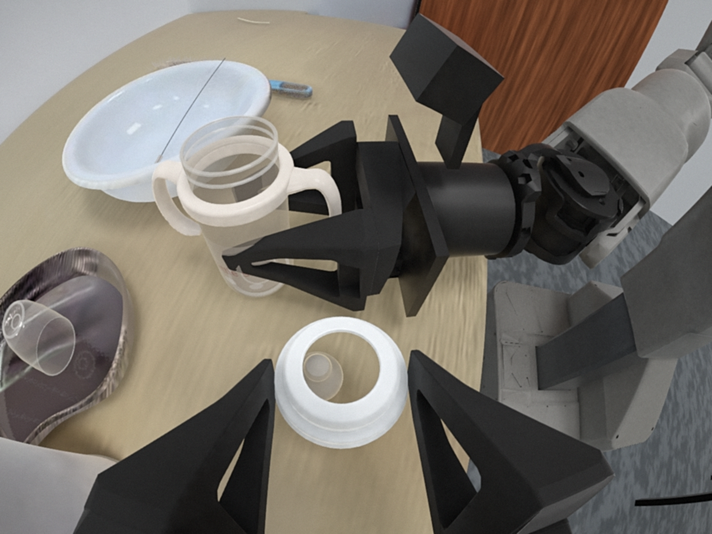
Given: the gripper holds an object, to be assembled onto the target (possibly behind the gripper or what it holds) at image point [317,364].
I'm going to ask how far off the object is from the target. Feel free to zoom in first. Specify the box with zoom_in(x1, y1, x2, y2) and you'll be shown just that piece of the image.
zoom_in(220, 250, 430, 460)
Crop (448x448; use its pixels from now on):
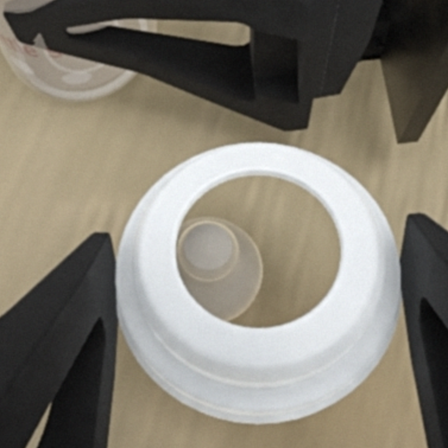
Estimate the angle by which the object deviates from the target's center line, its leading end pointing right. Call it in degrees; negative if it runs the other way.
4
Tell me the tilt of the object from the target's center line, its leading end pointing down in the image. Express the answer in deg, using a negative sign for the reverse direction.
4
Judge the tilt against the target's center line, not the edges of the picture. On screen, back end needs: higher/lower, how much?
Lower, 4°
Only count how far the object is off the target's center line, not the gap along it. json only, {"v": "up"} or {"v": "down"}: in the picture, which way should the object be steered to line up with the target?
{"v": "up"}
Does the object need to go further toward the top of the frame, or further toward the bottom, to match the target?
Further toward the top
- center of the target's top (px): [207, 245]
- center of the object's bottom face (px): [258, 283]
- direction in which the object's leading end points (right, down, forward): [-0.05, 0.58, 0.81]
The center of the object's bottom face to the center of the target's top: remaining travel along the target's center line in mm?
Unclear from nearly end-on: roughly 1 to 15 mm. A look from the side would help.
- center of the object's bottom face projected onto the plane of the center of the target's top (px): [255, 290]
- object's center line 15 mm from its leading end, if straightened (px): [264, 268]
